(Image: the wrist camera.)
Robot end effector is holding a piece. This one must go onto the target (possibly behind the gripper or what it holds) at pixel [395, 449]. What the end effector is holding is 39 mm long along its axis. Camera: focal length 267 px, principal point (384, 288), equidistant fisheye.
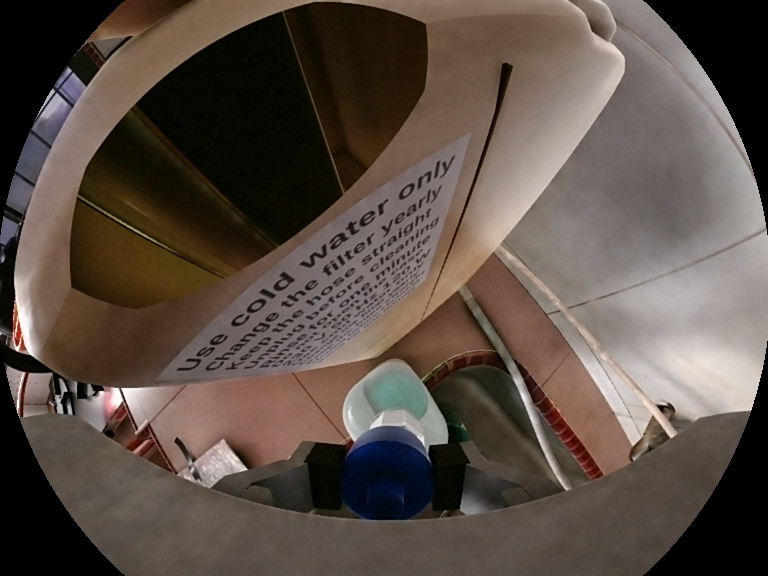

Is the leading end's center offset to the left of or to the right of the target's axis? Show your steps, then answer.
Leading end at (388, 460), target at (395, 449)
Gap along the axis ≈ 3.4 mm
Pushed straight on, it lands at (388, 457)
Its miss has a component of 6.8 px to the left
Scale that way ≈ 2.63 px/mm
Offset = 6.8 / 2.63 = 2.6 mm
=> left

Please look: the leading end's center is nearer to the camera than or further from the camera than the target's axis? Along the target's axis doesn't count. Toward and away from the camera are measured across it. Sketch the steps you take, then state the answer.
Leading end at (388, 460), target at (395, 449)
Gap along the axis ≈ 3.4 mm
Pushed straight on, it lands at (388, 457)
Its miss has a component of 8.7 px further from the camera
Scale that way ≈ 2.29 px/mm
Offset = 8.7 / 2.29 = 3.8 mm
=> further

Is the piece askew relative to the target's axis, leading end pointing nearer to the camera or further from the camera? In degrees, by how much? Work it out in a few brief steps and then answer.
Leading end at (388, 460)
30 mm back along its center line: (385, 495)
If it were straight, that would be at (384, 501)
The difference has a component of 6.5 px nearer to the camera
At about 2.88 px/mm, that's 6.5 / 2.88 = 2.3 mm
Its tail end leans asin(2.3 / 30) = 4° that way, so its leading end points further from the camera
=> 4 degrees further
